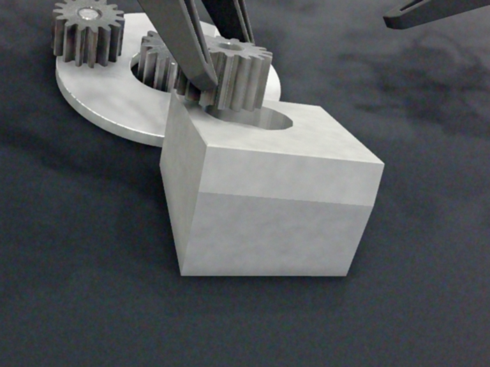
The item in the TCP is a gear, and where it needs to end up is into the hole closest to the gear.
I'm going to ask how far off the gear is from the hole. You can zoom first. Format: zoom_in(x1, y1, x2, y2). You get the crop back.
zoom_in(80, 0, 320, 240)
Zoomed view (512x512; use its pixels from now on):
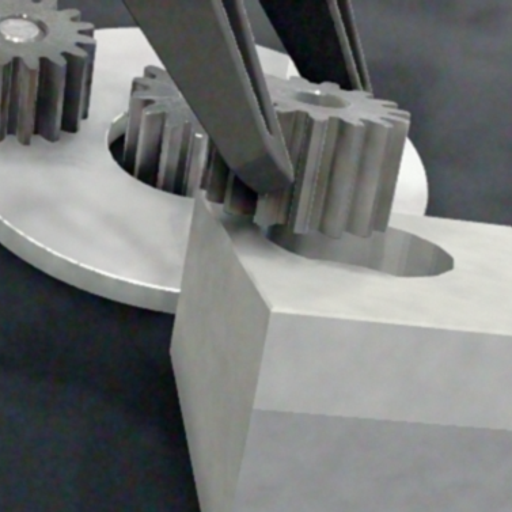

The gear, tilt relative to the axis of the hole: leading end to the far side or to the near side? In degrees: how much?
far side, 0.7°

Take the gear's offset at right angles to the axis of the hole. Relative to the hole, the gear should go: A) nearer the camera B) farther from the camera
B

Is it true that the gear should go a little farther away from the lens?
Yes
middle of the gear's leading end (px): [296, 207]
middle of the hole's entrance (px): [357, 244]
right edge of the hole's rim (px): [455, 263]
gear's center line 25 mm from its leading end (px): [316, 98]
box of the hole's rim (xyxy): [259, 213, 453, 277]
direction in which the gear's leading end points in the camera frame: [-0.19, 0.92, 0.35]
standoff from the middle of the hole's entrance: 7.6 mm
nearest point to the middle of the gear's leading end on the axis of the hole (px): [363, 212]
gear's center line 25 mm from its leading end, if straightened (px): [316, 98]
